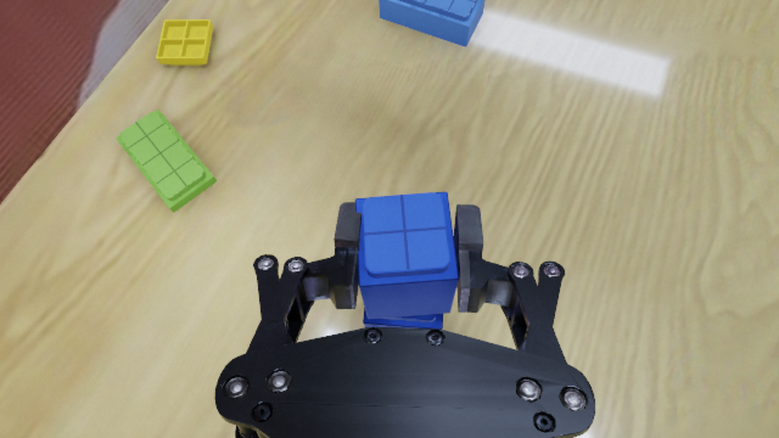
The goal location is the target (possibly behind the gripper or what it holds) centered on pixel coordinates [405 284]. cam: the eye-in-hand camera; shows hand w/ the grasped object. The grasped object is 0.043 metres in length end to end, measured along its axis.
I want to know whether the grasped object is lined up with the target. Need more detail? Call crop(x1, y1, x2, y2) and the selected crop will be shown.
crop(320, 210, 480, 370)
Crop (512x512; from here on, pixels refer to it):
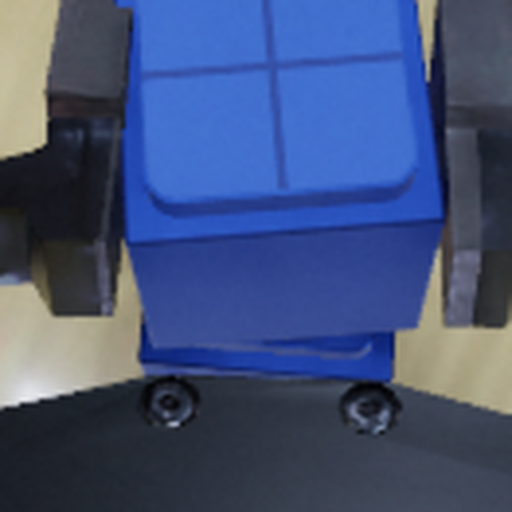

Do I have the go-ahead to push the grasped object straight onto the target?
Not yet. Tilt the grasped object's tail end 4.1° down in the image, pivoting on its leading end. Turn it 9.0° clockwise, as seen from its tail end. Move the grasped object 2.3 mm down in the image. Then guide it straight on.

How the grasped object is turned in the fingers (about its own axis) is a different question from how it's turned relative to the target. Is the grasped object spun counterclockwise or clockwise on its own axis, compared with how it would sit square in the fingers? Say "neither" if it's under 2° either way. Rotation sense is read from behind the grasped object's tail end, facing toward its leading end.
Counterclockwise

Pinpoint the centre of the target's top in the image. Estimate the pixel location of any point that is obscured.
(273, 237)

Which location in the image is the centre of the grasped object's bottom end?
(274, 212)

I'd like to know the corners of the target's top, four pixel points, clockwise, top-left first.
(175, 125), (389, 140), (378, 355), (153, 337)

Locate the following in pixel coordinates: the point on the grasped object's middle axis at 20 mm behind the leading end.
(273, 152)

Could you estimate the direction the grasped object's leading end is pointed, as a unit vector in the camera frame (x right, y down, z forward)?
[0.03, 0.43, 0.90]

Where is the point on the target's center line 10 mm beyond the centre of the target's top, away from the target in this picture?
(273, 215)

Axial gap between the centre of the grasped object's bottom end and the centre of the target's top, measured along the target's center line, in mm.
Hard to tell when looking along the axis: roughly 0 to 18 mm. A side view would help.

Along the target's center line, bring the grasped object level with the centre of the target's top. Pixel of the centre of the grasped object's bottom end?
(274, 219)

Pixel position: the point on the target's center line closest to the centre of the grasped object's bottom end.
(273, 231)

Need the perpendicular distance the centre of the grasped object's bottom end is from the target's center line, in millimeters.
2.3
